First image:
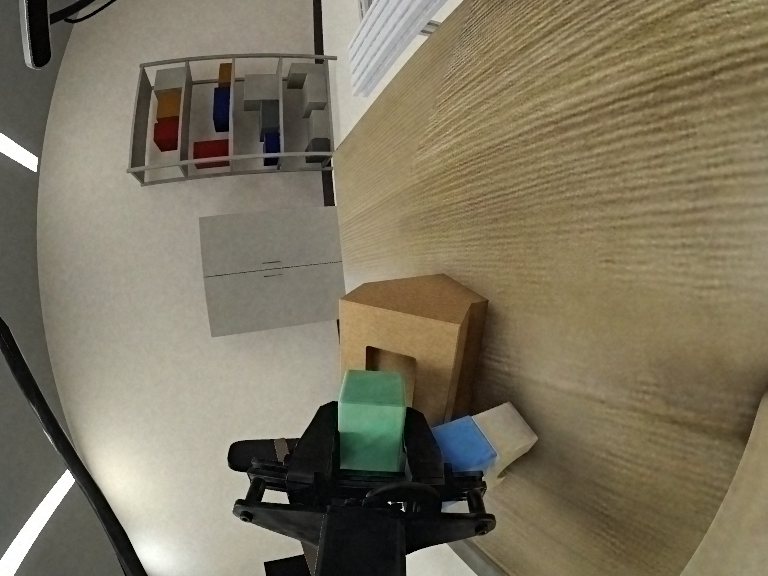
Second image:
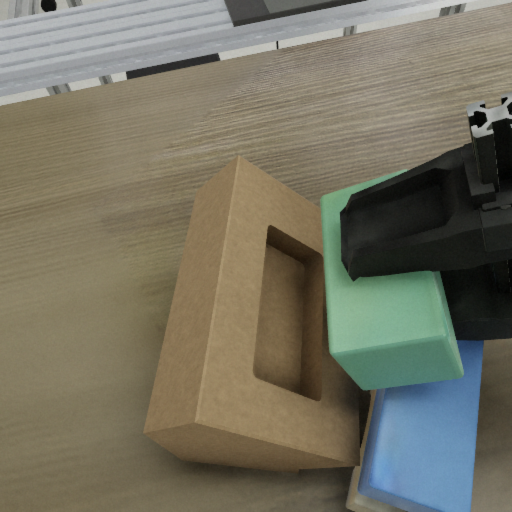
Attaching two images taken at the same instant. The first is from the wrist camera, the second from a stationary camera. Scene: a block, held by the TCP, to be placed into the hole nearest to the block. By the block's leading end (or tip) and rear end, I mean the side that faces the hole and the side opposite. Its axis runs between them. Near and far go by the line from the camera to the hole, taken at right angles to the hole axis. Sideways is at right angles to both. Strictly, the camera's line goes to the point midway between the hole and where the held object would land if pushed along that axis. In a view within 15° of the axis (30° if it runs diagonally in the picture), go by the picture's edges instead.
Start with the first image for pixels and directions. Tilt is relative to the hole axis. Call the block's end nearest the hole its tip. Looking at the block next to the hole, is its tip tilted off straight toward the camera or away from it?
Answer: Its tip is tilted off away from the camera.
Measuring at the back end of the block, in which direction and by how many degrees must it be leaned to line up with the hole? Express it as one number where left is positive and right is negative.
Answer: +18.5°
